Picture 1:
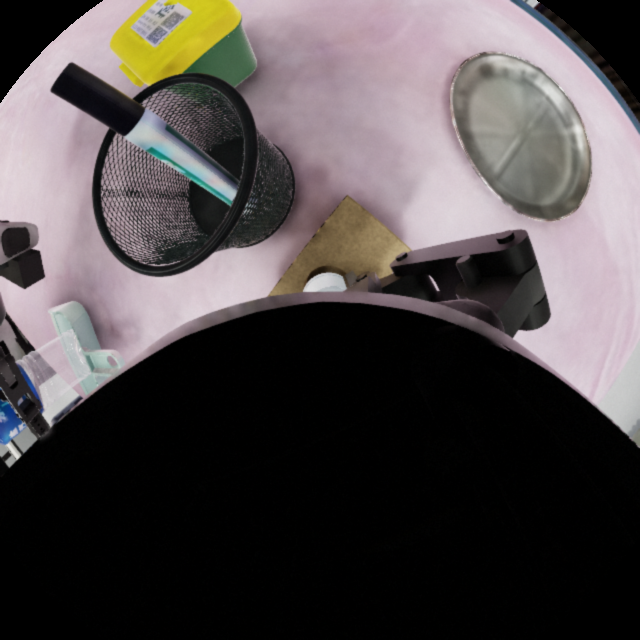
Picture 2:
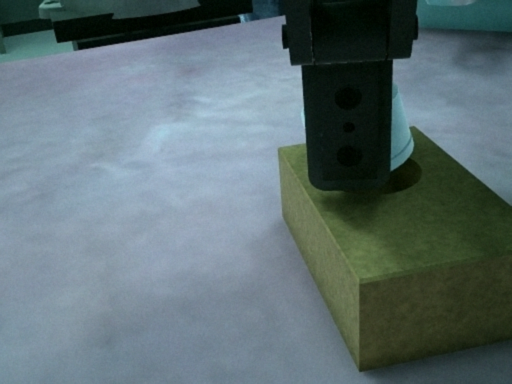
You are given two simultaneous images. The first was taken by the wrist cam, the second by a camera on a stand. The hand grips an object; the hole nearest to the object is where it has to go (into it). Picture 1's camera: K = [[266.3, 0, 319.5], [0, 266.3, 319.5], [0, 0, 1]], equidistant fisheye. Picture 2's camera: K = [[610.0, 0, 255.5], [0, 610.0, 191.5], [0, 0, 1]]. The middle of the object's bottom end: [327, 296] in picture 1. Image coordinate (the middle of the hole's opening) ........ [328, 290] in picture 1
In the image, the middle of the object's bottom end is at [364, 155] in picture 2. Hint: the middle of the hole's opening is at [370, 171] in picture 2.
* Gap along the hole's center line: 5 mm
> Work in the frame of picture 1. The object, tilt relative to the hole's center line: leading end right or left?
Left
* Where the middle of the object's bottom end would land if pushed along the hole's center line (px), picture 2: [364, 169]
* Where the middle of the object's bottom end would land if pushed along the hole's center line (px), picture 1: [328, 293]
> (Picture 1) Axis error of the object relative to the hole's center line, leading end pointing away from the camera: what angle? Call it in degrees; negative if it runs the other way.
-6
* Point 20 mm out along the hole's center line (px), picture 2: [371, 109]
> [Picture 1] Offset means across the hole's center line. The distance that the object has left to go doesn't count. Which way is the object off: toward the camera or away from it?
Away from the camera, 2 mm.
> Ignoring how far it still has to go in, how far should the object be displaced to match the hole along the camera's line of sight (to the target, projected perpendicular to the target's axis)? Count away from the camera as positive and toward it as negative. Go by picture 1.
-2 mm
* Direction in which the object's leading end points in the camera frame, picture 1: [-0.09, -0.51, 0.86]
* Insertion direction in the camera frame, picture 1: [0.11, -0.35, 0.93]
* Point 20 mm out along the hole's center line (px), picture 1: [325, 299]
